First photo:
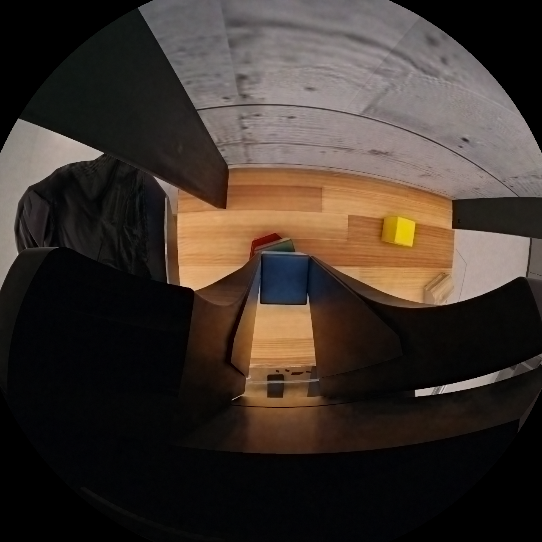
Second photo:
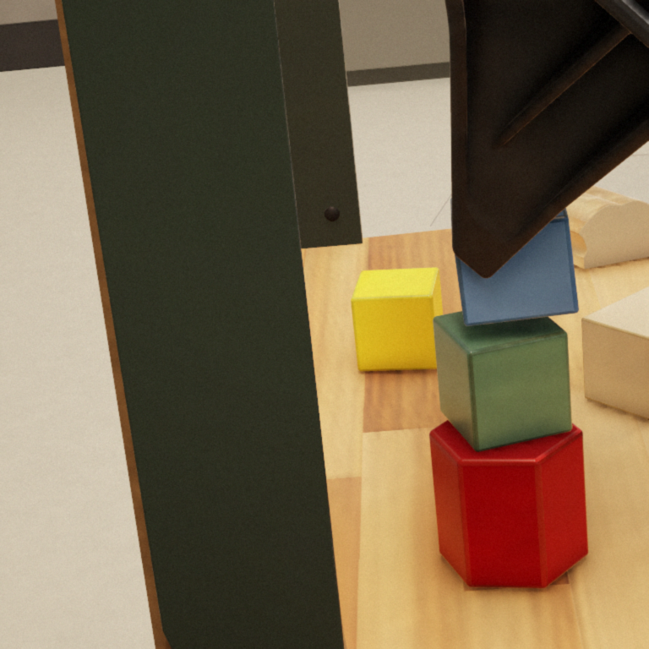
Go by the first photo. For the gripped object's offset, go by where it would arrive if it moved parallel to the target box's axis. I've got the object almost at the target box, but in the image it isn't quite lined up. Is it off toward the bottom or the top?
bottom

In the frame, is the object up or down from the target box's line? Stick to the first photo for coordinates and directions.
It's down from the line in the frame.

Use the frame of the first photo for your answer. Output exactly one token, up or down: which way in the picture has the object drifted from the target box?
down

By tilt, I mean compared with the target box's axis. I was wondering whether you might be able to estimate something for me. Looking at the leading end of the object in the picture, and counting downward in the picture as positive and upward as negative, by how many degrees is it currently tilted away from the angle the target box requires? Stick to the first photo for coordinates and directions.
+3.1°

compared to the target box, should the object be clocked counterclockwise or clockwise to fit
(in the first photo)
counterclockwise

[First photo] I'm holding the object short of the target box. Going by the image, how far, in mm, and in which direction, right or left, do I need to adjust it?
1.7 mm, left

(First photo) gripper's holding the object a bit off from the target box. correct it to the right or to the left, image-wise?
to the left

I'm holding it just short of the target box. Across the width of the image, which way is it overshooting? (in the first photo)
To the right.
